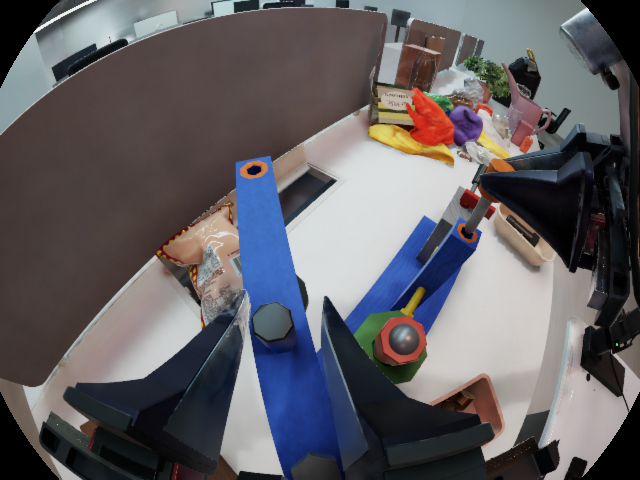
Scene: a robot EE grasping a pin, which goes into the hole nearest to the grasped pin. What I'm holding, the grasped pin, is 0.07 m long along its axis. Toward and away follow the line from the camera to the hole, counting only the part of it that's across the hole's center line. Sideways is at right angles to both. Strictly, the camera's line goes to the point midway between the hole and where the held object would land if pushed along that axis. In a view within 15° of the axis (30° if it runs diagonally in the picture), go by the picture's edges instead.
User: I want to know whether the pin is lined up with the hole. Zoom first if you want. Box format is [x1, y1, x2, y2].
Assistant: [420, 180, 520, 280]
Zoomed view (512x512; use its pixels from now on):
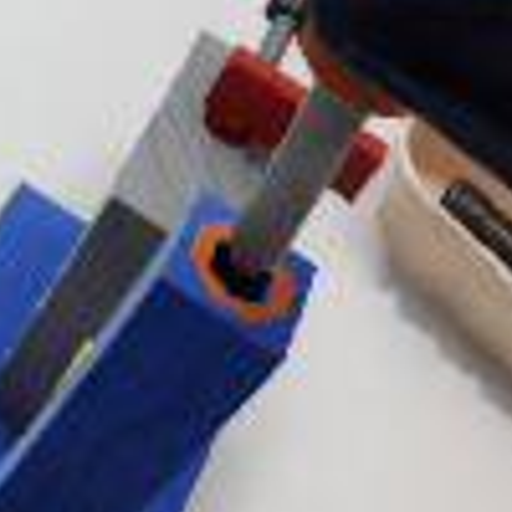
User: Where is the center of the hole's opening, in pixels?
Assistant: (243, 270)
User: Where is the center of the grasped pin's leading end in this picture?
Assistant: (245, 261)
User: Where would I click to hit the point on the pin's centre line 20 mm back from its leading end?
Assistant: (294, 182)
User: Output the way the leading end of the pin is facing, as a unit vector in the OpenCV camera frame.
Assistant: [0.05, 0.59, 0.81]
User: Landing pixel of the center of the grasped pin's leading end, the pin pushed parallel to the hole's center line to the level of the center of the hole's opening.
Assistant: (239, 269)
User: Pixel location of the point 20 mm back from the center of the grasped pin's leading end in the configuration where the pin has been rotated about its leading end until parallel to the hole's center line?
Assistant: (303, 184)
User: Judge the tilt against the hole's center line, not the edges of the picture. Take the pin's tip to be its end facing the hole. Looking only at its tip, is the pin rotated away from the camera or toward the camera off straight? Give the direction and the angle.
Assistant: Away from the camera, 3°
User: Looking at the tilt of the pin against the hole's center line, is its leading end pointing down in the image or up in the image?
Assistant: down
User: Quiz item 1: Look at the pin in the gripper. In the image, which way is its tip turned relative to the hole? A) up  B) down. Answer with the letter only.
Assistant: B
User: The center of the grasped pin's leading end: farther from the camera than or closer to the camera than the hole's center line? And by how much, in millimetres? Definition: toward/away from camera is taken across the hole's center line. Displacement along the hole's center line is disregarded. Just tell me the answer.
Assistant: 0 mm
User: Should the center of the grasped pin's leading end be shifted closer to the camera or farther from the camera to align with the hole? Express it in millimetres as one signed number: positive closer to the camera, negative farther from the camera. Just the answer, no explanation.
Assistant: 0
